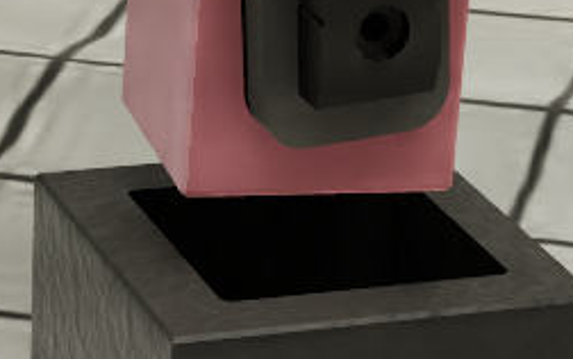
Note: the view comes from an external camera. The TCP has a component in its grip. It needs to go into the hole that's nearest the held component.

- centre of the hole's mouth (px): [313, 231]
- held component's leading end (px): [282, 146]
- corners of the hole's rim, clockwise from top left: [124, 190], [395, 166], [511, 273], [222, 302]
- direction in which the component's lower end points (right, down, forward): [-0.07, 0.94, 0.33]
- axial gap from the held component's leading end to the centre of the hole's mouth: 10 mm
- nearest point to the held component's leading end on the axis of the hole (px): [317, 154]
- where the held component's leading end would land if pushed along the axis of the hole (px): [279, 222]

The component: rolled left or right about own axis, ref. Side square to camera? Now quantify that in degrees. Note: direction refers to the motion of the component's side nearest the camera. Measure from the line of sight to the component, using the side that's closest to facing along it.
16° right

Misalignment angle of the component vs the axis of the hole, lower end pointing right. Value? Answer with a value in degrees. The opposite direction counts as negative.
-2

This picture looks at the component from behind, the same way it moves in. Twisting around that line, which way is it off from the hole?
Clockwise.

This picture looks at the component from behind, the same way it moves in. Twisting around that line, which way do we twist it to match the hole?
Counterclockwise.

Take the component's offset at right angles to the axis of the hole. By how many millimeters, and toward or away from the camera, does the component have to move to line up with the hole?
2 mm toward the camera.
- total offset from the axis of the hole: 5 mm
